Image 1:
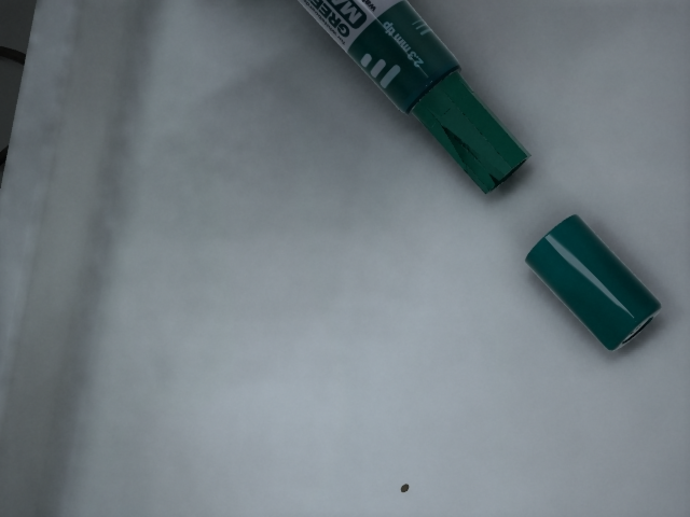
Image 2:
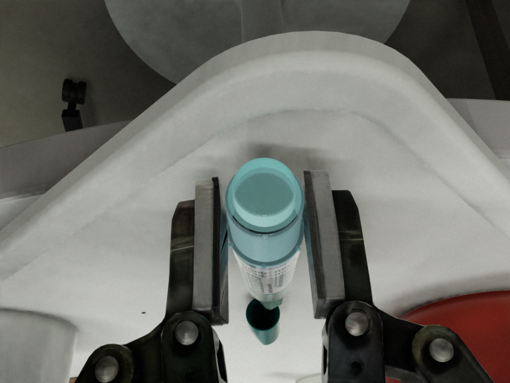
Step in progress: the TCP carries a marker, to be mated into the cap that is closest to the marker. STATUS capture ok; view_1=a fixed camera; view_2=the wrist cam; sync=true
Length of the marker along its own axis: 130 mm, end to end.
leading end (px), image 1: [508, 174]
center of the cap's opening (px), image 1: [551, 238]
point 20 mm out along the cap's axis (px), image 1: [498, 181]
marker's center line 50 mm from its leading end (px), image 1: [380, 30]
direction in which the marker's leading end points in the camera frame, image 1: [0.65, 0.75, -0.10]
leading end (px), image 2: [268, 293]
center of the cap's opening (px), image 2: [263, 313]
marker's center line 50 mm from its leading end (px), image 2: [267, 268]
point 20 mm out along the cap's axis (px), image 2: [261, 300]
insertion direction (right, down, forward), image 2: [0.04, 0.53, 0.85]
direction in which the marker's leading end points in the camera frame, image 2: [0.04, 0.39, 0.92]
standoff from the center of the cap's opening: 20.3 mm
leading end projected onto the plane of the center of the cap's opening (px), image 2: [269, 307]
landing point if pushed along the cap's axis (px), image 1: [562, 232]

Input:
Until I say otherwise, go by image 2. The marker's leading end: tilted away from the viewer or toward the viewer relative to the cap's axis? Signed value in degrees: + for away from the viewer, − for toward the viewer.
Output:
+9

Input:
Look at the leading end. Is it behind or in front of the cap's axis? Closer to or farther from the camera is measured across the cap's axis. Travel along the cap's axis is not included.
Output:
behind

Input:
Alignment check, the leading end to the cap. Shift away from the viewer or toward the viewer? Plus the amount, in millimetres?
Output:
toward, 3.0 mm

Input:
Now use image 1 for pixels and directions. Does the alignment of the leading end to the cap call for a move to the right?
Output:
no
